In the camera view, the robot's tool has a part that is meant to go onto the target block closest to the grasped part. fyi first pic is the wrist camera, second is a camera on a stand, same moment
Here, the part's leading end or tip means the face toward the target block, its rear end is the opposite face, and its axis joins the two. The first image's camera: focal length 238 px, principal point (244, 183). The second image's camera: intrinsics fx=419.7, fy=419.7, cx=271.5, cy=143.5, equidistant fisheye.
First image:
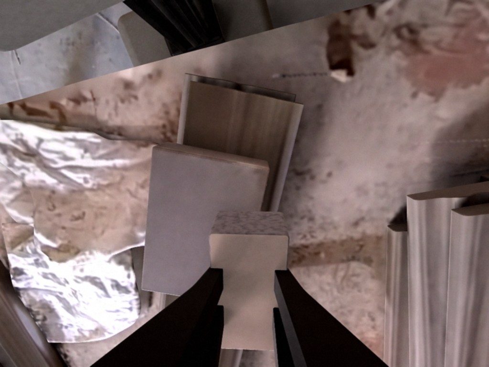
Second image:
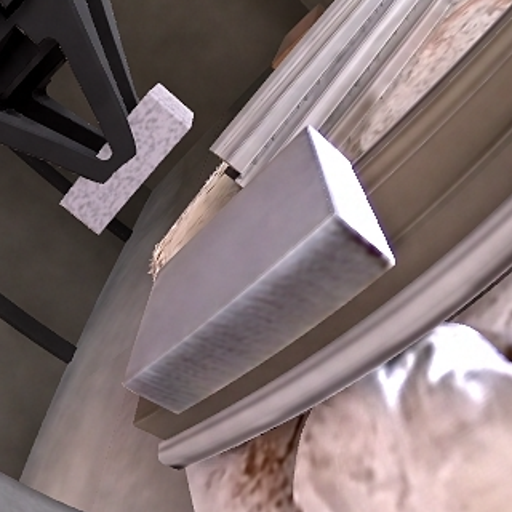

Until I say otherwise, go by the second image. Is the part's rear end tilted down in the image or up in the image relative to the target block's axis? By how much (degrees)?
1.0° up

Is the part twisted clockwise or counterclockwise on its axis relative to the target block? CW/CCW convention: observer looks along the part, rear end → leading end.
Counterclockwise

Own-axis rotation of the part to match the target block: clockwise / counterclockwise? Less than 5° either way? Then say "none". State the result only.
Clockwise

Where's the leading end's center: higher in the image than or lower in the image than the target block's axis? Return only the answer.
Higher

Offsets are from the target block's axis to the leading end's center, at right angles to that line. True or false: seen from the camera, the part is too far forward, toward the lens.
False

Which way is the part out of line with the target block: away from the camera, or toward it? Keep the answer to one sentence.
It is out of line away from the camera.
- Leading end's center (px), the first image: (249, 265)
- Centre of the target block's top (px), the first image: (199, 235)
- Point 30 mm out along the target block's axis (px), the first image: (186, 264)
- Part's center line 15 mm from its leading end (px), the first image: (248, 288)
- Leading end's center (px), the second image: (146, 172)
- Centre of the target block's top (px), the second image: (215, 252)
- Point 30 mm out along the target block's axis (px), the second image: (146, 201)
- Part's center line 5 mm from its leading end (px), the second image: (137, 164)
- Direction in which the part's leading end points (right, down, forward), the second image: [0.72, 0.64, 0.27]
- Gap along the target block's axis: 33.4 mm
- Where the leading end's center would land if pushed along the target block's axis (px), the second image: (209, 221)
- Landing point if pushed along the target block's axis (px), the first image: (250, 232)
